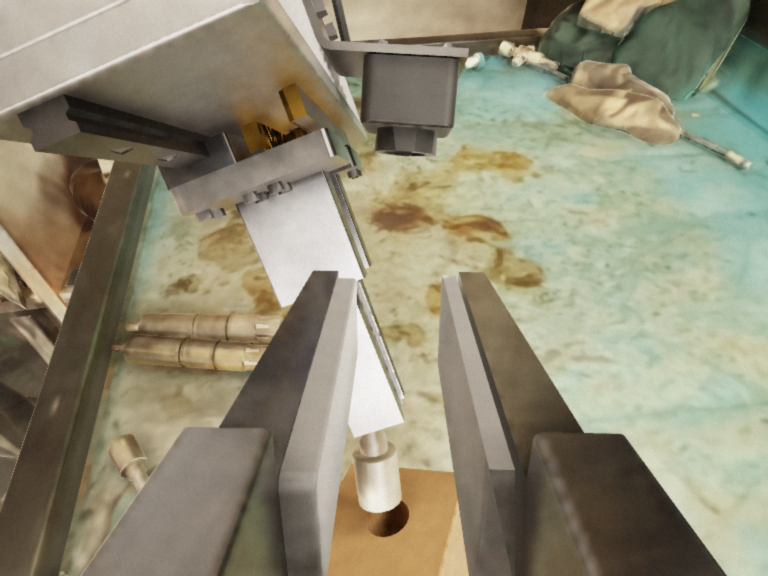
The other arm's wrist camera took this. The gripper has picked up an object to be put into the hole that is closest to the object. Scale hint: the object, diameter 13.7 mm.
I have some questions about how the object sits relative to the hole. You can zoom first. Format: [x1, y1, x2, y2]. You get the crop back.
[310, 410, 470, 570]
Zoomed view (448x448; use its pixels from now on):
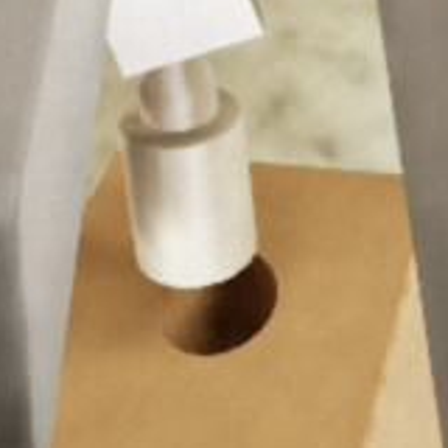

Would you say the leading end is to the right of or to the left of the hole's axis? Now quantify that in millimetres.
0.3 mm left

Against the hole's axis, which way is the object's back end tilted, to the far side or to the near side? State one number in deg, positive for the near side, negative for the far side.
-10

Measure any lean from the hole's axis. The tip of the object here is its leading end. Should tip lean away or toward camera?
away

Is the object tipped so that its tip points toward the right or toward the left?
Its tip points toward the left.

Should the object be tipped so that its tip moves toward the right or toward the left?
Its tip should move toward the right.
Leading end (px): (196, 250)
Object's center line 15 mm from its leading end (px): (182, 130)
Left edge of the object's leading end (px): (137, 264)
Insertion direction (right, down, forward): [0.25, 0.89, 0.39]
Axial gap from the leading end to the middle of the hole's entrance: 8.6 mm
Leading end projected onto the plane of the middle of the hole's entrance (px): (215, 303)
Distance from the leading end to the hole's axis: 0.5 mm
